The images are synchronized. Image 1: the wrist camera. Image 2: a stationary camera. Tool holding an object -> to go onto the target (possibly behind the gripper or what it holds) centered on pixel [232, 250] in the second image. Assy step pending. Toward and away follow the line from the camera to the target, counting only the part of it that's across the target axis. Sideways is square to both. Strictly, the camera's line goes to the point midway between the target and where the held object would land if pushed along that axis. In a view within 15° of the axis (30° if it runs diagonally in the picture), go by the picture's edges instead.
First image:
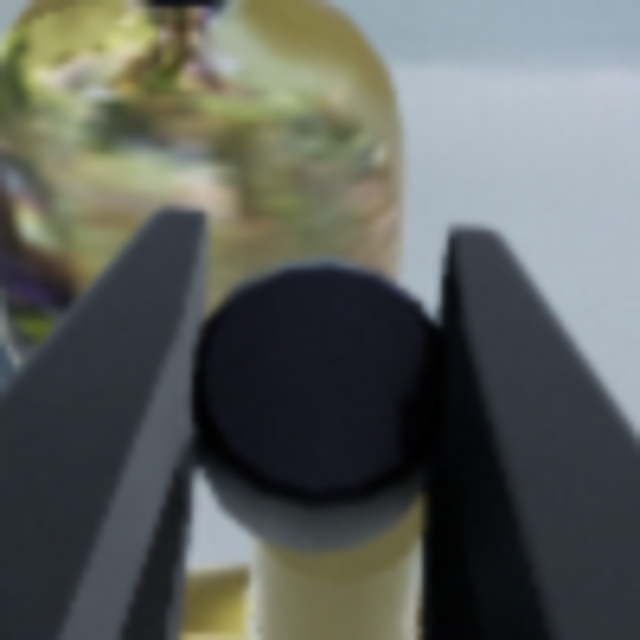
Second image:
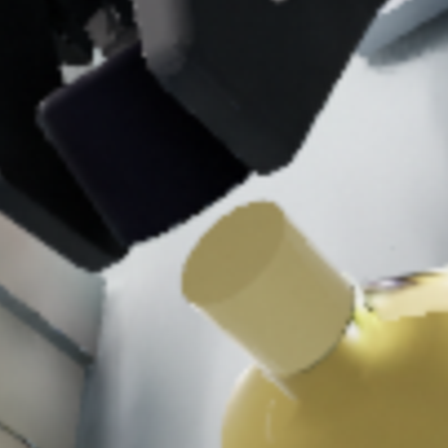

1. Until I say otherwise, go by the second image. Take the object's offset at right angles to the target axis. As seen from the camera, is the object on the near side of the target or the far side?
near
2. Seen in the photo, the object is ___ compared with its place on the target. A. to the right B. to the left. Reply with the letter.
A
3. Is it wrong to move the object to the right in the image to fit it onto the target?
Yes
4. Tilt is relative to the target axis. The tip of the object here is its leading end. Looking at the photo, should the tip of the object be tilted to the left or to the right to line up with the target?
To the right.
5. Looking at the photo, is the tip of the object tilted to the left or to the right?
To the left.
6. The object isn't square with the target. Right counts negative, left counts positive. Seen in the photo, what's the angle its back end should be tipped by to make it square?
11°
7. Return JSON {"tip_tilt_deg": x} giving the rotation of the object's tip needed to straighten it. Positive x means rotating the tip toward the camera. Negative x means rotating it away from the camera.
{"tip_tilt_deg": -21}
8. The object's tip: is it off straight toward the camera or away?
Toward, by 21°.
